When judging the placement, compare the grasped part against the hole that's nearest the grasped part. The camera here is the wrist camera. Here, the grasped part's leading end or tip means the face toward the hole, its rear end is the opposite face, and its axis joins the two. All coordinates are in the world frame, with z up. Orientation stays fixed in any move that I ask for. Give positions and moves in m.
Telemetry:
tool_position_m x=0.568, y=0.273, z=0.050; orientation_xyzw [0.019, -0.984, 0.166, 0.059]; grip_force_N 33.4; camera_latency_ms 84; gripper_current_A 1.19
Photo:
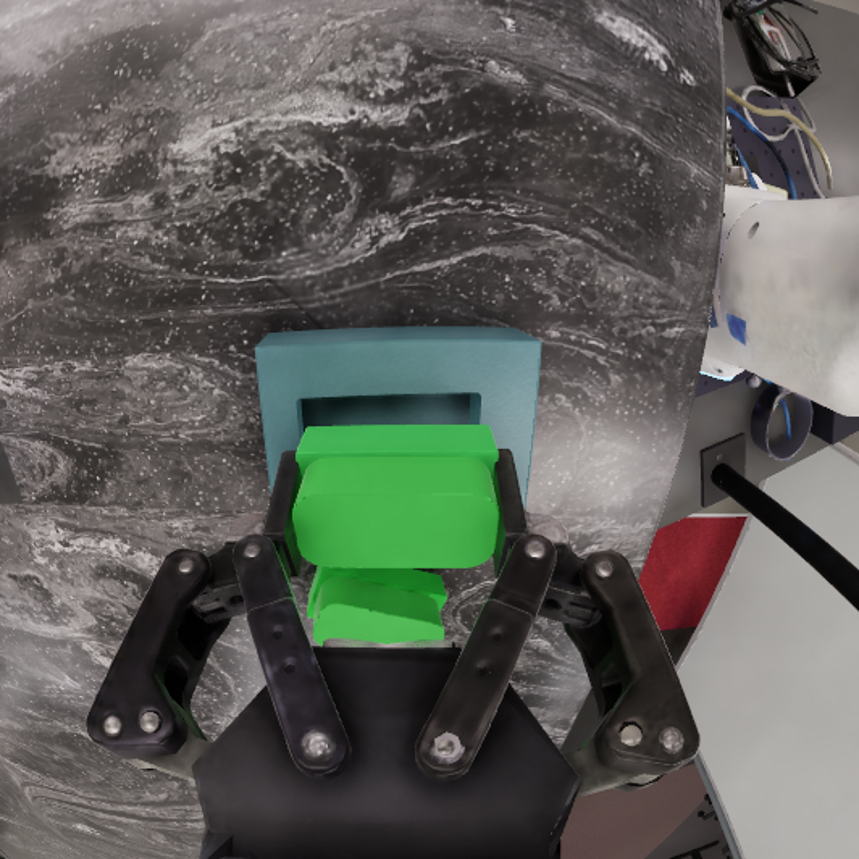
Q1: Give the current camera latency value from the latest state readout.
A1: 84 ms
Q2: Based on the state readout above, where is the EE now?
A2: x=0.568, y=0.273, z=0.050
